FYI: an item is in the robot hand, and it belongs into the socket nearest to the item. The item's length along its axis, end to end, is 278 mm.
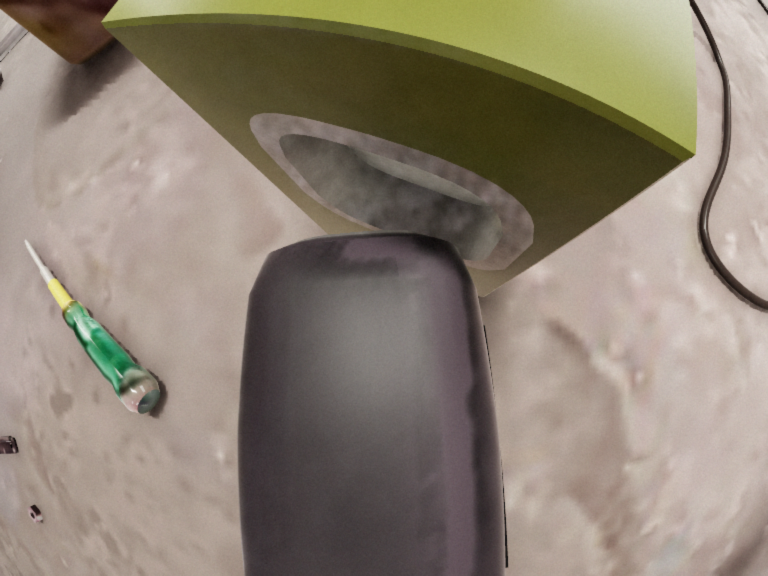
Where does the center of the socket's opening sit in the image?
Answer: (393, 208)
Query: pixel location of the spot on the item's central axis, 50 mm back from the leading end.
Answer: (377, 499)
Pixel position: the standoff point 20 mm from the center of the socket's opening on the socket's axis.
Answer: (355, 293)
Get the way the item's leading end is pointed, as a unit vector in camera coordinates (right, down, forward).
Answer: [-0.04, -0.98, 0.22]
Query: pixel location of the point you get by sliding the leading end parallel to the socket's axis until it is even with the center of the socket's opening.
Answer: (392, 208)
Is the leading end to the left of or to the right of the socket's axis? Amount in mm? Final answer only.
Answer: 0 mm
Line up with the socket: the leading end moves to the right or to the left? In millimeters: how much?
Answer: 0 mm
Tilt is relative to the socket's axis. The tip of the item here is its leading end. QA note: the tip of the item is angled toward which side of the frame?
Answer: Left
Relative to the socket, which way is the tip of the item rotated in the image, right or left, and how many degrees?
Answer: Left, 24 degrees
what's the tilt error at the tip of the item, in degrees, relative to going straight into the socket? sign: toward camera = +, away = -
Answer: -12°
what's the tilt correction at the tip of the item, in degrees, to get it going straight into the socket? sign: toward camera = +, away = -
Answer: +12°
